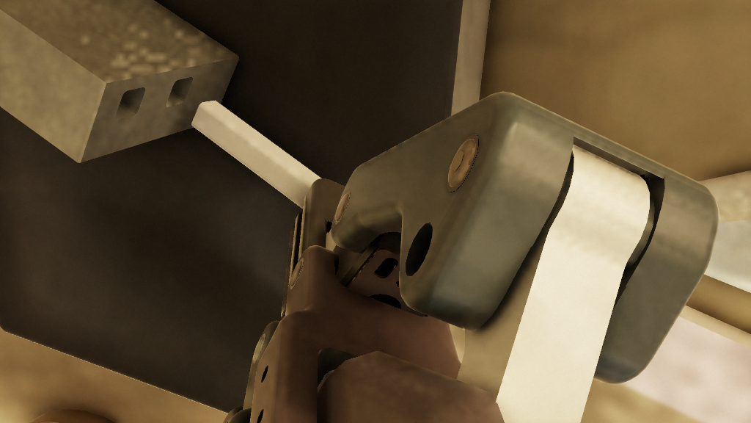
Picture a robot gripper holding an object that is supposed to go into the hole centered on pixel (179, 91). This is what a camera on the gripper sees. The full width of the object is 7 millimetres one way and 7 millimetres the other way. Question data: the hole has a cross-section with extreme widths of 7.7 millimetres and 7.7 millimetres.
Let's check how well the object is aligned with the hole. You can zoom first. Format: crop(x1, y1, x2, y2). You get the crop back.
crop(130, 0, 330, 200)
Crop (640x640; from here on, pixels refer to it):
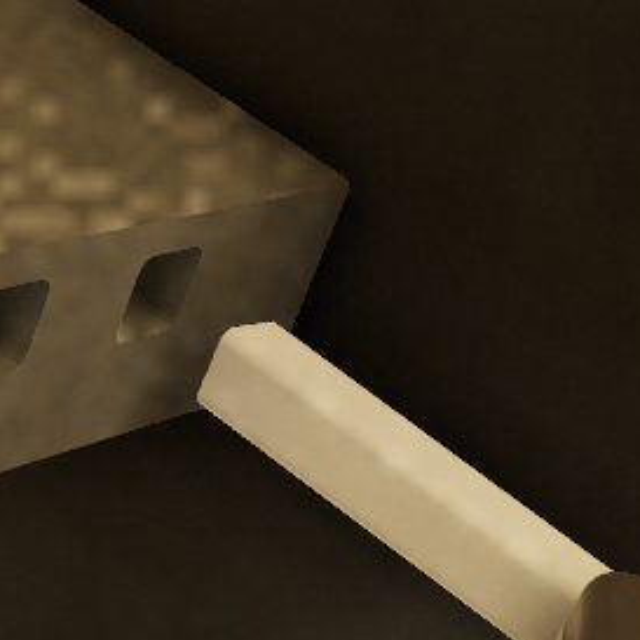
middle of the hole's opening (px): (159, 294)
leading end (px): (237, 362)
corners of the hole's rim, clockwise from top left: (144, 257), (205, 244), (172, 329), (111, 345)
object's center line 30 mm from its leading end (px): (525, 577)
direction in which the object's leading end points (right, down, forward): [-0.78, -0.57, 0.24]
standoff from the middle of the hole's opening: 5.5 mm
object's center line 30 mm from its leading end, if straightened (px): (541, 570)
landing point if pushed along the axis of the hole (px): (183, 325)
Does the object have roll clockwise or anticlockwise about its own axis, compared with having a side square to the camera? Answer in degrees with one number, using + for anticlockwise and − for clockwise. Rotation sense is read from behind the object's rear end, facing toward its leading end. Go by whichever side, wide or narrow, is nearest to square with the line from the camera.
27
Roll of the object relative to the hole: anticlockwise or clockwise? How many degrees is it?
clockwise, 1°
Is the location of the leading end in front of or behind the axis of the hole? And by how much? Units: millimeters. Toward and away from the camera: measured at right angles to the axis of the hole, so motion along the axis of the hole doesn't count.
behind, 6.4 mm
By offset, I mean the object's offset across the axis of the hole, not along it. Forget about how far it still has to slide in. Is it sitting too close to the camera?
No
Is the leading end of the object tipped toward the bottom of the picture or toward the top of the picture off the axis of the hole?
up
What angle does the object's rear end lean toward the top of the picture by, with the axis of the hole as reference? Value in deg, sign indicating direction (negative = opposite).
-2
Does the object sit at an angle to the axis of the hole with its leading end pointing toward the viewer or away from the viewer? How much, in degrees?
away, 4°
